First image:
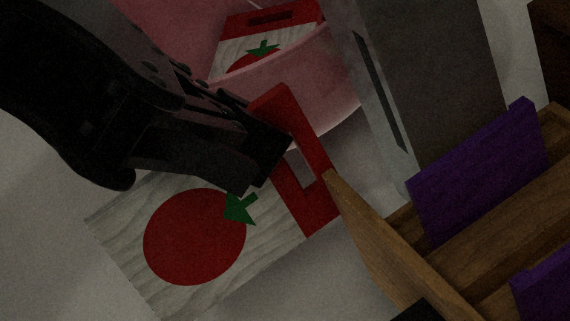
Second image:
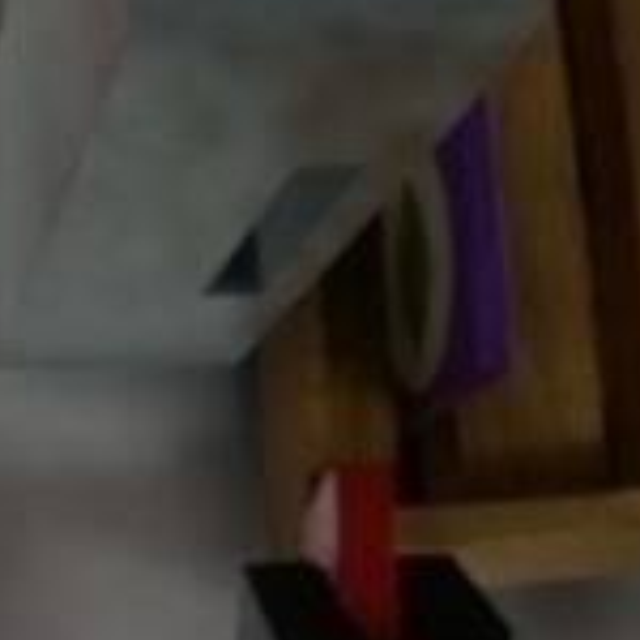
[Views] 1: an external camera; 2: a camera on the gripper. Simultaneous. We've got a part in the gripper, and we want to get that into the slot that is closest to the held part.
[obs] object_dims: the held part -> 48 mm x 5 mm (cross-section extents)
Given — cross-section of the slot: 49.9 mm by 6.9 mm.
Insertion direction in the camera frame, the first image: [0.82, -0.56, 0.14]
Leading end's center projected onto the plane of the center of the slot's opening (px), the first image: [388, 98]
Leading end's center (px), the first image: [320, 144]
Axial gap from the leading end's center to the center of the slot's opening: 26.0 mm
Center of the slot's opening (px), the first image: [381, 95]
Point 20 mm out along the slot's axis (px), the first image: [330, 130]
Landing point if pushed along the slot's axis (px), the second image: [324, 232]
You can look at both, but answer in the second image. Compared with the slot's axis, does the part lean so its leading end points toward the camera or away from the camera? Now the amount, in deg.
1.4 degrees toward
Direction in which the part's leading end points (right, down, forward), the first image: [0.81, -0.57, 0.12]
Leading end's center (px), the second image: [341, 492]
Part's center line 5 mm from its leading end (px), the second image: [343, 543]
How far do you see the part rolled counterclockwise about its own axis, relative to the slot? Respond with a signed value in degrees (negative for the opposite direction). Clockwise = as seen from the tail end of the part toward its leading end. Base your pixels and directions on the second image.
+9.5
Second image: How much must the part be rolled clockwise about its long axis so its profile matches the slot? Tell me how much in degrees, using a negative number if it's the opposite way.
+9.5
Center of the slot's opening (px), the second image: [275, 237]
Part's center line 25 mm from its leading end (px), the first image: [253, 191]
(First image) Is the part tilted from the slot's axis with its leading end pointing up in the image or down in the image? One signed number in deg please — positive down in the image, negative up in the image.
-1.0
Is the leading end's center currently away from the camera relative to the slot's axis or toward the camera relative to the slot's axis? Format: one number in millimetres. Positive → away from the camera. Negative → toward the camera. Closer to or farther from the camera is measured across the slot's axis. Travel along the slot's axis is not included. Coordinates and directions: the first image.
-4.5
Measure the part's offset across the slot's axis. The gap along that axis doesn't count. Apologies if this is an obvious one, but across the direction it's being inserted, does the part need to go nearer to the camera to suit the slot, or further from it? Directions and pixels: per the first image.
further
